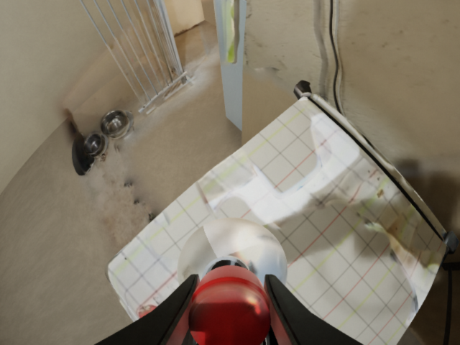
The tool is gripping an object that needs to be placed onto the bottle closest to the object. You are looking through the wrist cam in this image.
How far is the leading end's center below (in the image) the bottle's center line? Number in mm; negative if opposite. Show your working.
Leading end at [230, 296], bottle at [226, 280]
Gap along the axis ≈ 7.9 mm
Pushed straight on, it lands at [231, 292]
Its miss has a component of 12.3 px down in the image
Scale that way ≈ 2.1 px/mm
Offset = 12.3 / 2.1 = 5.9 mm
Answer: 5.9
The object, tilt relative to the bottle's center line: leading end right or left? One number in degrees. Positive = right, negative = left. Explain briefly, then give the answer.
Leading end at [230, 296]
30 mm back along its center line: [229, 326]
If it were straight, that would be at [223, 314]
The difference has a component of 5.8 px right
At about 3.37 px/mm, that's 5.8 / 3.37 = 1.7 mm
Its tail end leans asin(1.7 / 30) = 3° that way, so its leading end points left
Answer: -3
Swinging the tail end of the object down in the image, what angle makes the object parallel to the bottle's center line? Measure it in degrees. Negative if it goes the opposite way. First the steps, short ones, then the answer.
Leading end at [230, 296]
30 mm back along its center line: [229, 326]
If it were straight, that would be at [223, 314]
The difference has a component of 11.6 px down in the image
At about 3.02 px/mm, that's 11.6 / 3.02 = 3.8 mm
Its tail end leans asin(3.8 / 30) = 7° that way, so its leading end points up in the image
Answer: -7
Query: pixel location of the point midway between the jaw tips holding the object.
[230, 287]
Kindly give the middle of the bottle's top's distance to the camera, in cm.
10.9 cm
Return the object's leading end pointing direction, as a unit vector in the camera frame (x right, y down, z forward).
[0.01, 0.20, 0.98]
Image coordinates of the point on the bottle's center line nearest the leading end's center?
[224, 282]
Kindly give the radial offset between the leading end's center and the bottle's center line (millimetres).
6.4 mm
